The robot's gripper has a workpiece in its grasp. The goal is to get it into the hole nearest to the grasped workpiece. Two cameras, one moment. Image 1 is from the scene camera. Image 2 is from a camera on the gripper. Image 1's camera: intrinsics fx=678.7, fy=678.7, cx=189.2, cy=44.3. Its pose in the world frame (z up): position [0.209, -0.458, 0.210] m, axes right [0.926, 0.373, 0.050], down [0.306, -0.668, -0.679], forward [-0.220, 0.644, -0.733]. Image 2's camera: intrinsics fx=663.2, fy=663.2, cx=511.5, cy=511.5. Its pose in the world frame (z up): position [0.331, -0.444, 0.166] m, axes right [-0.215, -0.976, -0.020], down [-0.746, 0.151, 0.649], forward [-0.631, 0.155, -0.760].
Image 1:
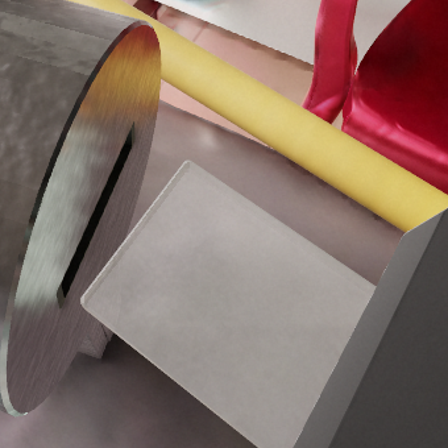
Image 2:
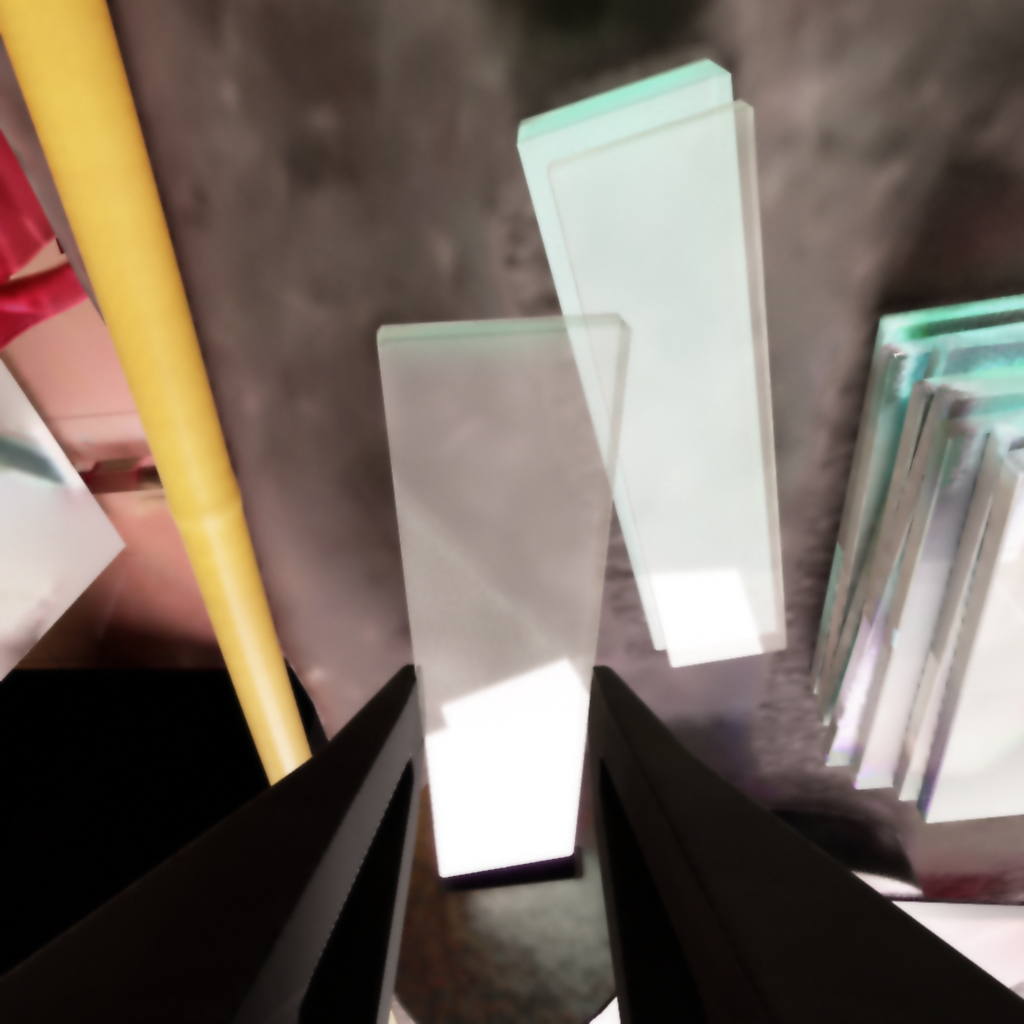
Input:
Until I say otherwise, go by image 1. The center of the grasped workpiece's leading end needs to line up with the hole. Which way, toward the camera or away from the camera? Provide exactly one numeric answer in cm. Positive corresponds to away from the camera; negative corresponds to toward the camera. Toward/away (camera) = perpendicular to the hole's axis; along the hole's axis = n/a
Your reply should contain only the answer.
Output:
0.05

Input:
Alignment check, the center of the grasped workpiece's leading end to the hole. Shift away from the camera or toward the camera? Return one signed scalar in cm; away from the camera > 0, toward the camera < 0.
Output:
0.05

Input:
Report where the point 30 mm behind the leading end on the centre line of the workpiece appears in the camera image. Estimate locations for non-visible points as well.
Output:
(289, 342)

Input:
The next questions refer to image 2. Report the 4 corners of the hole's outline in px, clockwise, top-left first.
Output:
(445, 863), (573, 847), (575, 877), (443, 892)

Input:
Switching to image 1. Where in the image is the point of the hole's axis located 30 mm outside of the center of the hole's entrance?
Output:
(271, 261)

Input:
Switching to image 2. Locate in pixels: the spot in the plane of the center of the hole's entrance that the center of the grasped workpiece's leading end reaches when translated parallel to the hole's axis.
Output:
(515, 868)

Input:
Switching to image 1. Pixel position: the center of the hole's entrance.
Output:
(100, 208)

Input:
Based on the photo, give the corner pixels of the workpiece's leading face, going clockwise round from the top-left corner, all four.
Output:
(187, 157), (186, 167), (81, 306), (77, 301)

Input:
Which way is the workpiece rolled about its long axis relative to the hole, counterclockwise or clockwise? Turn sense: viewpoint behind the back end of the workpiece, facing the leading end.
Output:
Counterclockwise

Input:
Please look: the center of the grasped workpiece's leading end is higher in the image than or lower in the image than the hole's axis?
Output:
Lower

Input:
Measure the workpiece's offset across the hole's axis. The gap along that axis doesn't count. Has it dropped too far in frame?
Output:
Yes

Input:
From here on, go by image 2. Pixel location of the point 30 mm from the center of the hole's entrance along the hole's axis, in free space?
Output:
(462, 809)

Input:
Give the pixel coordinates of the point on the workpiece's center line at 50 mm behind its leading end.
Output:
(505, 705)

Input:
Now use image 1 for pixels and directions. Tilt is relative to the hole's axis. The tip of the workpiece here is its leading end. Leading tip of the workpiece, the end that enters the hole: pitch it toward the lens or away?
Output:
Toward the lens

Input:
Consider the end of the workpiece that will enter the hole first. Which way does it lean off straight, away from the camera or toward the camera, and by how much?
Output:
Away from the camera, 3°

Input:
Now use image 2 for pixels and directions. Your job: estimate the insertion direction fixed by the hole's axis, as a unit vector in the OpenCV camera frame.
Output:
[0.29, 0.73, 0.62]

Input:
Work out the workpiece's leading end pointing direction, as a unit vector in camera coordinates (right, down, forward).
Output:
[-0.01, 0.82, 0.58]

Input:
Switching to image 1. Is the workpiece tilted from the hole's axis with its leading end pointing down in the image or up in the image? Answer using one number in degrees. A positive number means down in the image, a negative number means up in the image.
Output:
-18

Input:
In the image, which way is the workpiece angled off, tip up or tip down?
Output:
Tip up

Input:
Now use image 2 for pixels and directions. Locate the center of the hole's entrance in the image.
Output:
(508, 870)

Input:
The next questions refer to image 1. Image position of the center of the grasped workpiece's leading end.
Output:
(136, 229)

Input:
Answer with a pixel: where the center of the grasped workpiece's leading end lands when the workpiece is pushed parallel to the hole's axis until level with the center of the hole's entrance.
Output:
(96, 216)

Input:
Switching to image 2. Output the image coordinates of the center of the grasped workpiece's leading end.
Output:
(505, 855)

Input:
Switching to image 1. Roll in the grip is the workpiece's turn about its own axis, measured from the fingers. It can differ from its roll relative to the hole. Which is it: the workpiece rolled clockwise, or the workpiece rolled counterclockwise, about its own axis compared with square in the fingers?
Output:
Counterclockwise

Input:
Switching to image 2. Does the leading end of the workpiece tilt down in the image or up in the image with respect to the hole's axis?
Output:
Down

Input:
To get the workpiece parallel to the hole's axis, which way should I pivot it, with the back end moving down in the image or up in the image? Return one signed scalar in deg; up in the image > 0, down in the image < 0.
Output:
-5
